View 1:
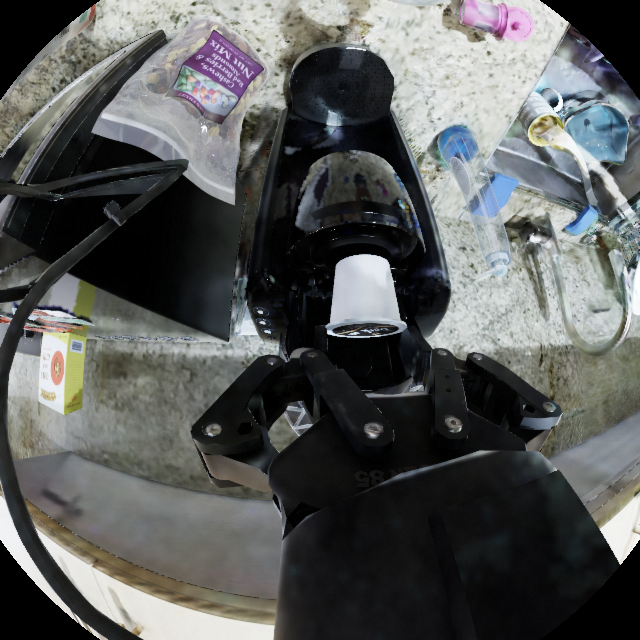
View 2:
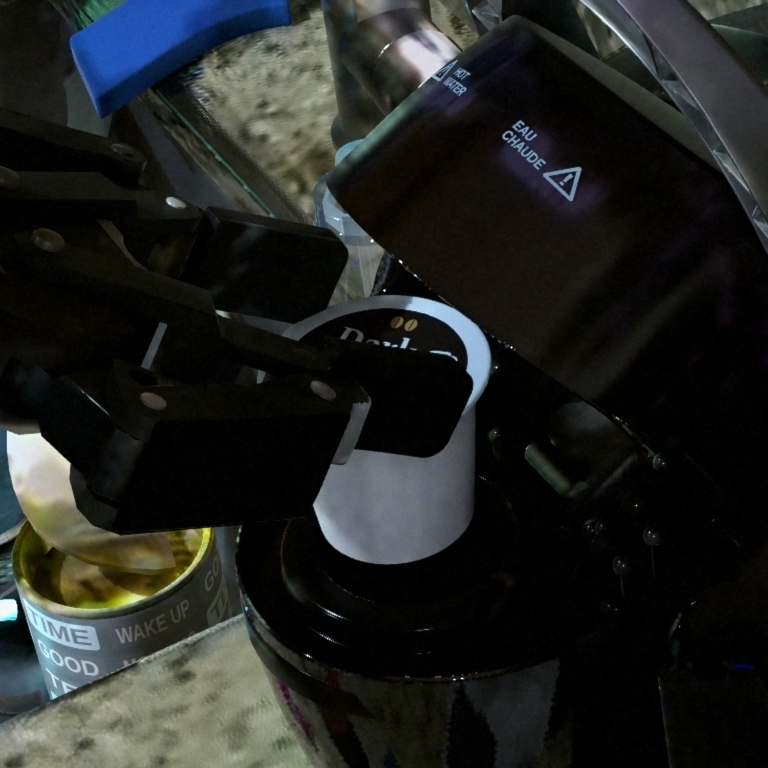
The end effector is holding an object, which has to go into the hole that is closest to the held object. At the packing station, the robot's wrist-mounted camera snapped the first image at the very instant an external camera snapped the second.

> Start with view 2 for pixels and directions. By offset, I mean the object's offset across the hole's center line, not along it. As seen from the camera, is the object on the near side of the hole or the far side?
far
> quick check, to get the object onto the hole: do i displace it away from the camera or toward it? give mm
toward the camera, 2 mm
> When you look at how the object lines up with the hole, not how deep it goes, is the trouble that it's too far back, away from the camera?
Yes
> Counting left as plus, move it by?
-4 mm
